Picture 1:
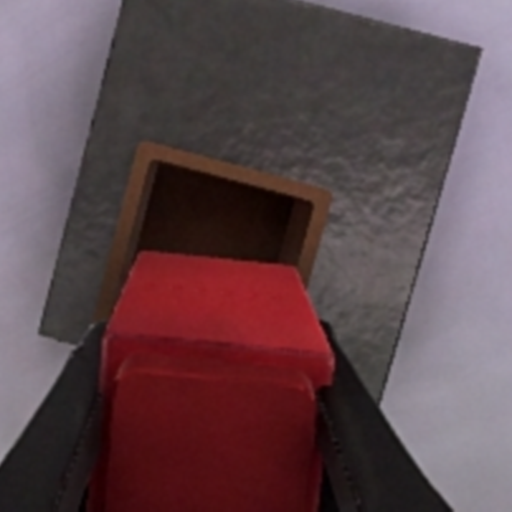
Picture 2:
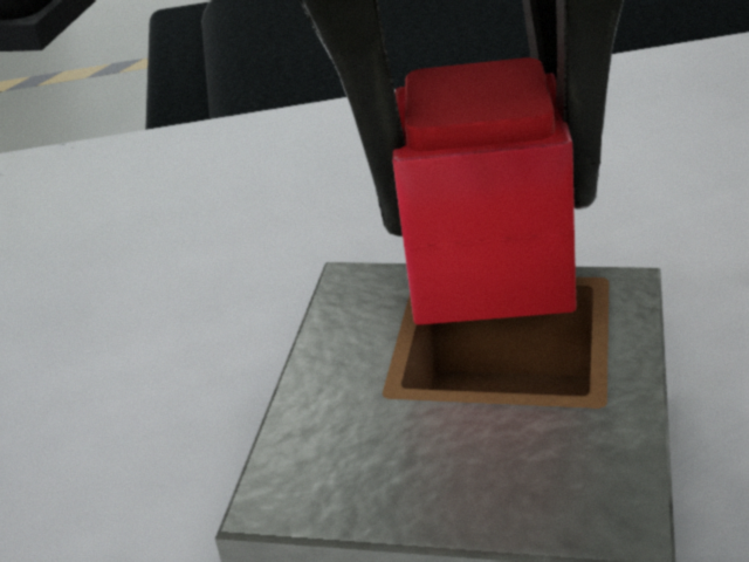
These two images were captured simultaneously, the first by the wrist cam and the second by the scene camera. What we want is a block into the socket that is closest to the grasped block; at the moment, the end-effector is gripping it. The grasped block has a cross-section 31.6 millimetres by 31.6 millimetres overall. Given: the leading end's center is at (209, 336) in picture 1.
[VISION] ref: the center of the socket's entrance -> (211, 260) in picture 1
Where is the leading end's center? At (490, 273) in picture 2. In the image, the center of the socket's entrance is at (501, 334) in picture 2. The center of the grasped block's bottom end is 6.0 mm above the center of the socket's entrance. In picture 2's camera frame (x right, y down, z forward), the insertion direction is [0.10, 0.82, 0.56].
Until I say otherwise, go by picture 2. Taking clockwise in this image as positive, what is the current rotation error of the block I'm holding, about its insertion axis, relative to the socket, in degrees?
-9°

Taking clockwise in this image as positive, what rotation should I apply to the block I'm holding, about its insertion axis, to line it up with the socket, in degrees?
+9°

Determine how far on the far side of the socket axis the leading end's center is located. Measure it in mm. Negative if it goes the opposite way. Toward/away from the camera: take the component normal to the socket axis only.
+13

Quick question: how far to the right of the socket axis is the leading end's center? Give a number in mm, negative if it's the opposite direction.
-2

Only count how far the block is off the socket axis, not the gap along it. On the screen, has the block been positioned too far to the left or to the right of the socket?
It has been positioned too far to the left.

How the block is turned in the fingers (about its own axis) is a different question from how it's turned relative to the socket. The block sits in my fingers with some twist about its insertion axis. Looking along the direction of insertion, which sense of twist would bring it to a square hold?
Counterclockwise

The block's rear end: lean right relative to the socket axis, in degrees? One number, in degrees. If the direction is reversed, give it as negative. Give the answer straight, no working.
-1
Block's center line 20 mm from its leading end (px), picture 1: (208, 390)
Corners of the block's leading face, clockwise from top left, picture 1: (138, 250), (297, 266), (280, 421), (123, 405)
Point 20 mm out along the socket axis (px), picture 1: (208, 297)
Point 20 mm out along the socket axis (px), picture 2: (497, 250)
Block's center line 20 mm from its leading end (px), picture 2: (483, 188)
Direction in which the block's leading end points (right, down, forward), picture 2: [0.12, 0.82, 0.56]
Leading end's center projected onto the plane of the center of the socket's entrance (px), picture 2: (491, 296)
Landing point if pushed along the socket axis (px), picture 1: (210, 323)
